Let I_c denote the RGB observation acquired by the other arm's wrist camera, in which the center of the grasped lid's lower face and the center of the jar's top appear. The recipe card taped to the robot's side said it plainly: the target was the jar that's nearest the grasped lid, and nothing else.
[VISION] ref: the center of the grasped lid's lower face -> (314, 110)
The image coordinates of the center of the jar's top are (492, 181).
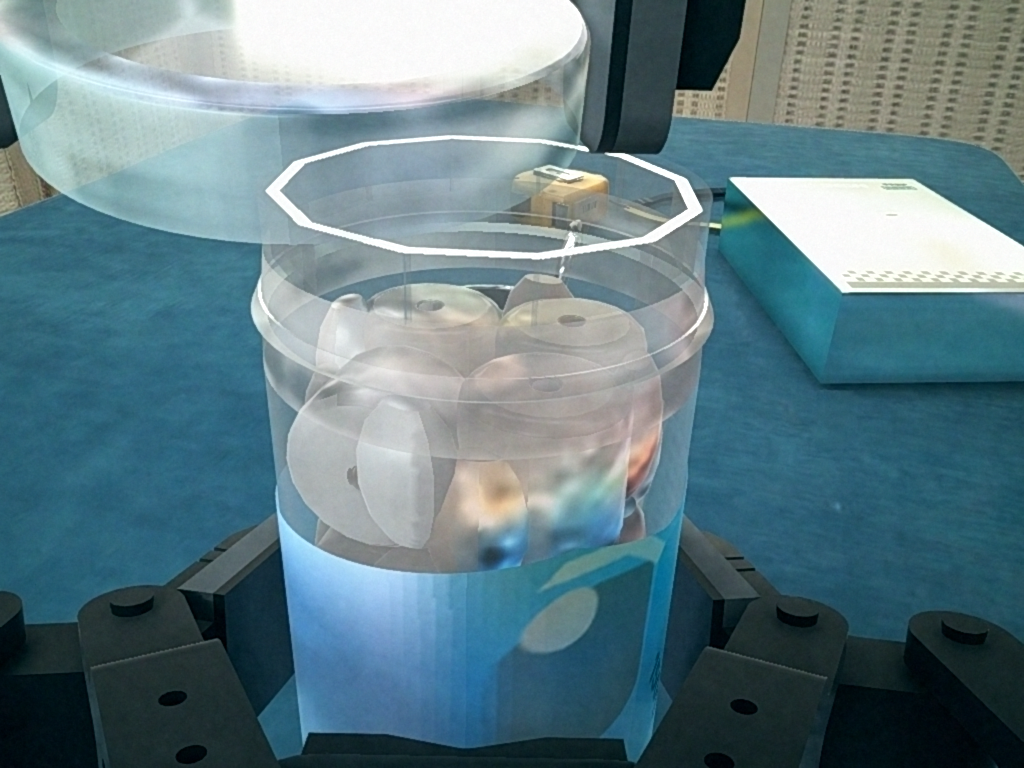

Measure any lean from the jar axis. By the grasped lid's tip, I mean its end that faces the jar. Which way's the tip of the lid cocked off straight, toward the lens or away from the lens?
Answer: Away
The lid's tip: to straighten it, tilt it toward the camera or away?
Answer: Toward, by 10.3°.
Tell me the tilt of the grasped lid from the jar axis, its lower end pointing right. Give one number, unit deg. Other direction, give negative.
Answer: -1.9
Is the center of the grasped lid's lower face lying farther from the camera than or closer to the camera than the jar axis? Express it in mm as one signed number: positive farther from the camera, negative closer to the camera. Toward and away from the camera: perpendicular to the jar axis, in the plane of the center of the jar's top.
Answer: -4.7
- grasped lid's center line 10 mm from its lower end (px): (308, 10)
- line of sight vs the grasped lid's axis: 68.1 degrees
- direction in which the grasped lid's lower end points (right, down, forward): [-0.08, 0.78, 0.62]
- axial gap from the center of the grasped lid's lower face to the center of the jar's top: 9.0 mm
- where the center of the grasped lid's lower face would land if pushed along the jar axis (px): (321, 195)
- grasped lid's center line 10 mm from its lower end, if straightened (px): (306, 6)
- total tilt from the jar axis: 10.5 degrees
